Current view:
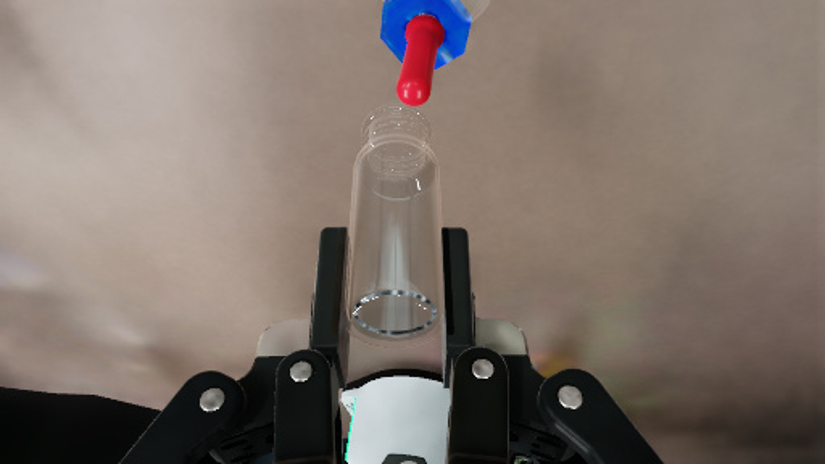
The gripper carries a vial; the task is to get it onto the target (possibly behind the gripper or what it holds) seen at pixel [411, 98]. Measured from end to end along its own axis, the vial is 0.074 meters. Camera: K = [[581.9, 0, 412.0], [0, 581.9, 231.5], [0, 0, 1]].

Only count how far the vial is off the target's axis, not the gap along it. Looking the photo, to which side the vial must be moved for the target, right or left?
Right

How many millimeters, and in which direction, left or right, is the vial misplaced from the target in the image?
2.8 mm, left

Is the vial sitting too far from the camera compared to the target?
No

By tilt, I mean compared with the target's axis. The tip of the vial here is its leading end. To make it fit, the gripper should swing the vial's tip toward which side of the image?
Right

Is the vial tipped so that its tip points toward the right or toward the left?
Its tip points toward the left.
